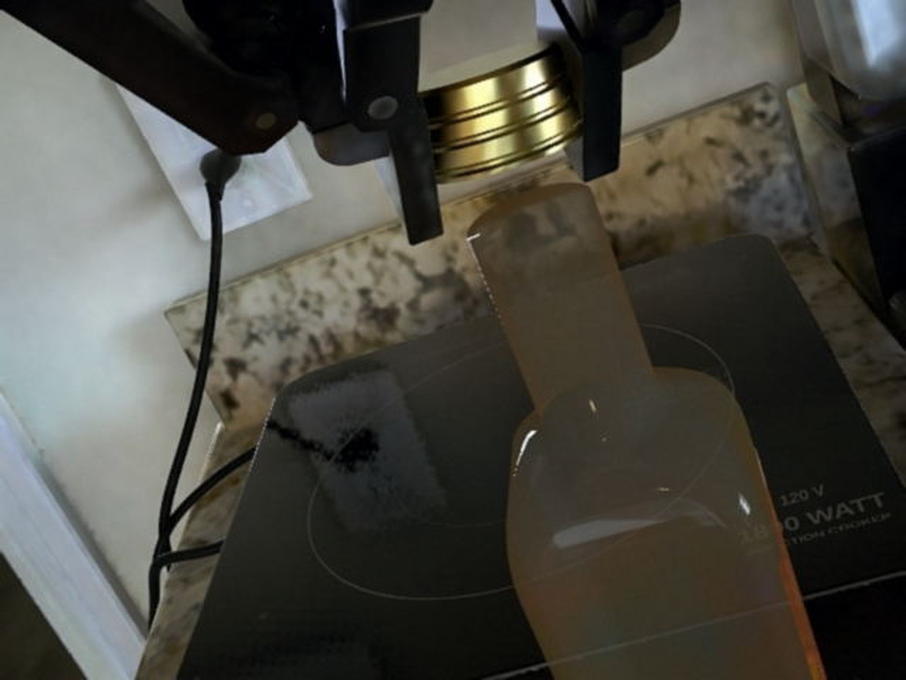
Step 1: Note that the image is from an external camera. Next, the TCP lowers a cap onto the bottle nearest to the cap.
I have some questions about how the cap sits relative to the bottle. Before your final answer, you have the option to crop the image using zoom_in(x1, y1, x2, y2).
zoom_in(380, 0, 710, 330)
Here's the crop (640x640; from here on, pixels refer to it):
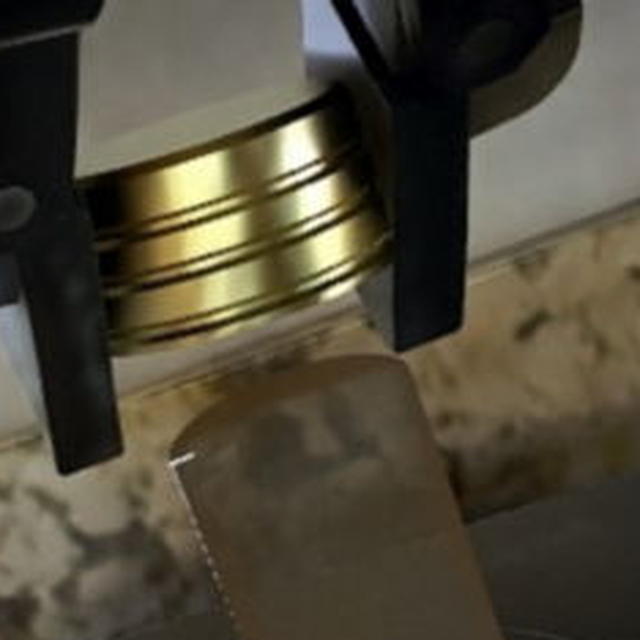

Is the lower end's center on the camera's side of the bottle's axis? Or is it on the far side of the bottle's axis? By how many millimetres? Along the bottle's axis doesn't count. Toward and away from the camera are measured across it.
0 mm
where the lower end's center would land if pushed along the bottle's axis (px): (286, 413)
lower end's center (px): (243, 298)
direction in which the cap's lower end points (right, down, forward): [0.31, 0.90, 0.32]
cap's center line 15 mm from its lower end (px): (195, 144)

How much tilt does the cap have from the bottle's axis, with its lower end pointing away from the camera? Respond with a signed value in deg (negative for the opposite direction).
-6.5

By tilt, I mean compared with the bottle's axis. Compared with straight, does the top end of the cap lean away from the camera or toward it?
away

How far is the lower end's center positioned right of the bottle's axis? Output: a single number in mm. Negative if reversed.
0

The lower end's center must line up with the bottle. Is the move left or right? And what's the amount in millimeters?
0 mm
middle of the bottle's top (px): (289, 413)
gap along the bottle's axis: 12 mm
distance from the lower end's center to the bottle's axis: 0 mm
